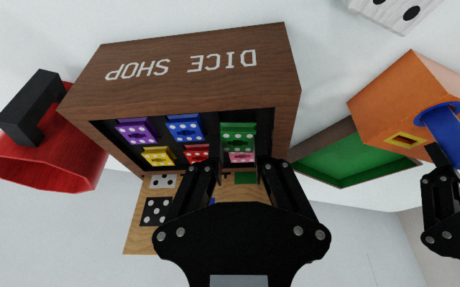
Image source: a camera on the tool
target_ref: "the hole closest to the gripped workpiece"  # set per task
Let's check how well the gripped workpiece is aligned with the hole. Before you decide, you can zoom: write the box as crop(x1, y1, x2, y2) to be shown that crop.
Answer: crop(180, 70, 280, 170)
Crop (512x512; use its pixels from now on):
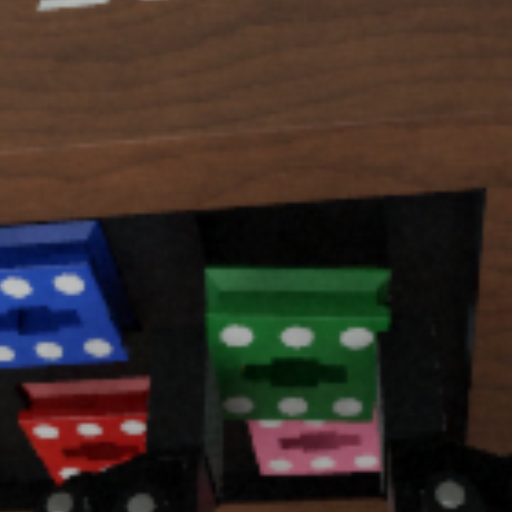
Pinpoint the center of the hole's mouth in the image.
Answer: (297,268)
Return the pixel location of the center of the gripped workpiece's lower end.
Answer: (294,314)
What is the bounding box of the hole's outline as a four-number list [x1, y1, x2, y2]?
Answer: [193, 198, 390, 327]
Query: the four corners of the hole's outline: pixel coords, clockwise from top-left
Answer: (193,212), (386,198), (390,317), (223,327)
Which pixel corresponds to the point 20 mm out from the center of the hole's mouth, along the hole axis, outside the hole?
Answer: (297,375)
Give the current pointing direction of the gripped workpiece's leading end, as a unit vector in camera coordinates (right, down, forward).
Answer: [0.02, -0.80, 0.60]
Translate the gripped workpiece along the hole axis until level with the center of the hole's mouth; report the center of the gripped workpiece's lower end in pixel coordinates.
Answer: (294,268)
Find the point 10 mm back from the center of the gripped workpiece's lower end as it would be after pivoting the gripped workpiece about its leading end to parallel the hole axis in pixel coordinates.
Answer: (294,369)
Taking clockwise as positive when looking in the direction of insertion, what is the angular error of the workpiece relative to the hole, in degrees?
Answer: 8°
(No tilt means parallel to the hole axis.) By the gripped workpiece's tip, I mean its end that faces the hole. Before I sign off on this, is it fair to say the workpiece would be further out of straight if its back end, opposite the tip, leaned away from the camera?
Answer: No
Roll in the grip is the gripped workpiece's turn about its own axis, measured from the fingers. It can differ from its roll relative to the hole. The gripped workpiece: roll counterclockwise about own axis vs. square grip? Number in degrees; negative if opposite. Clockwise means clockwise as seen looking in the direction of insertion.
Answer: -6
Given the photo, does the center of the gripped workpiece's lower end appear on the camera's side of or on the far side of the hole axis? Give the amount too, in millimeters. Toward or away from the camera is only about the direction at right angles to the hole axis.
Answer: 0.1 mm to the camera's side
